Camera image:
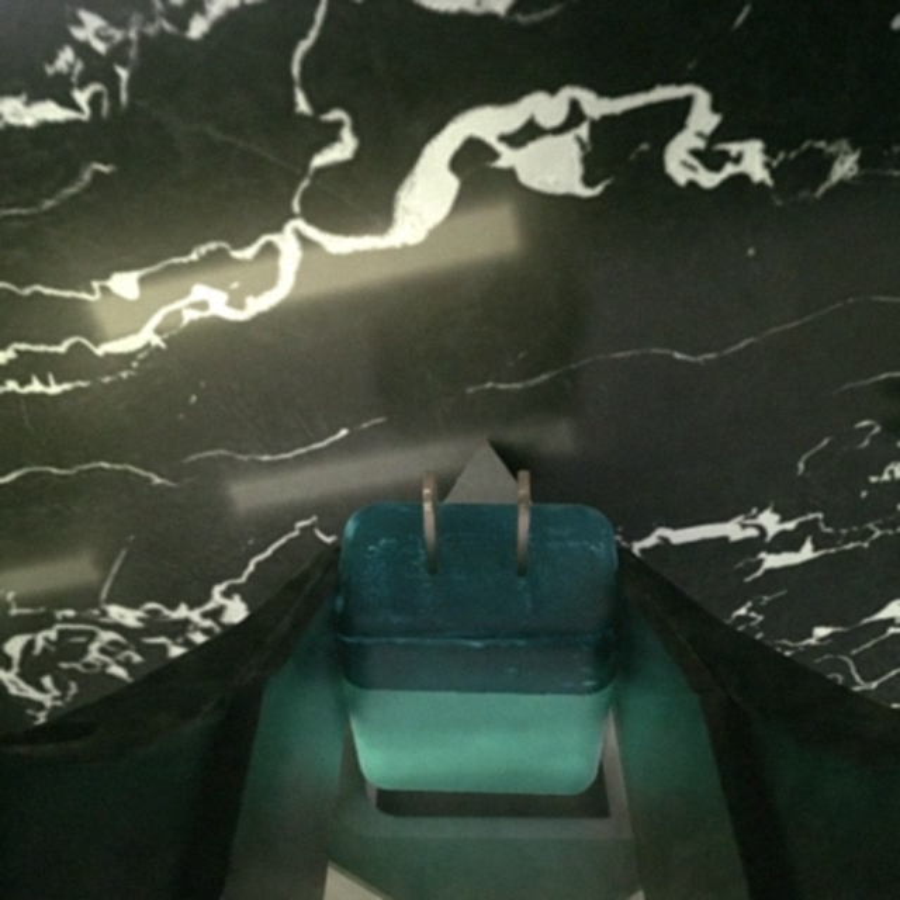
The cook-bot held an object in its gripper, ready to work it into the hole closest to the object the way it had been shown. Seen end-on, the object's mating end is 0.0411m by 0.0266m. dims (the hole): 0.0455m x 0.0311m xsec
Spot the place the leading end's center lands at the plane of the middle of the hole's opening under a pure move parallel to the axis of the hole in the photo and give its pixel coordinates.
(478,736)
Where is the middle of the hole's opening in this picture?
(496,736)
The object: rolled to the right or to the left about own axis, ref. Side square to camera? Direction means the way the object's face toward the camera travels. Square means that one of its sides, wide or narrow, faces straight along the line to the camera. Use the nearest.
left
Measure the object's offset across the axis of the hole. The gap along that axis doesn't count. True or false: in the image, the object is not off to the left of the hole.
False
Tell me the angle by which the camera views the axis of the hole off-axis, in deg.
34
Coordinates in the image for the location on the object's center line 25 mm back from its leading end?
(478,645)
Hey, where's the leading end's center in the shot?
(479,731)
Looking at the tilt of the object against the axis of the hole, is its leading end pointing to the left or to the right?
right
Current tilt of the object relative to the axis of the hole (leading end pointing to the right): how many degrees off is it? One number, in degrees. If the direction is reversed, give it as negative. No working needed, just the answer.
2
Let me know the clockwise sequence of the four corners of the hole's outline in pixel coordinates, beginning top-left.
(375,665), (612,666), (637,818), (362,816)
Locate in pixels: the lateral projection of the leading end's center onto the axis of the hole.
(496,731)
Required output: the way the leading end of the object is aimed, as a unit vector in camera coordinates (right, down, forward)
[0.03, 0.75, 0.66]
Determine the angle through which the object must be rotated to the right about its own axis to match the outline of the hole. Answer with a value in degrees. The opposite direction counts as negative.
2
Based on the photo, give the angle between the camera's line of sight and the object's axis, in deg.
32
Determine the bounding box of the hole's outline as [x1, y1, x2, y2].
[362, 665, 637, 818]
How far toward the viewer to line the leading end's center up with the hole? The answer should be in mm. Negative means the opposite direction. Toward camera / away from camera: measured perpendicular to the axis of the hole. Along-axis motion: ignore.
-0.3
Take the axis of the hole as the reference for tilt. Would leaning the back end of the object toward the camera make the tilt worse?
Yes
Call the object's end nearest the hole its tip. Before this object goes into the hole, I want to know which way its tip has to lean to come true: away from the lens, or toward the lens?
Toward the lens
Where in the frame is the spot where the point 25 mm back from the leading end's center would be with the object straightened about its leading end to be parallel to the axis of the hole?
(482,639)
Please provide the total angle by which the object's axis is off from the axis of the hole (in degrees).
3
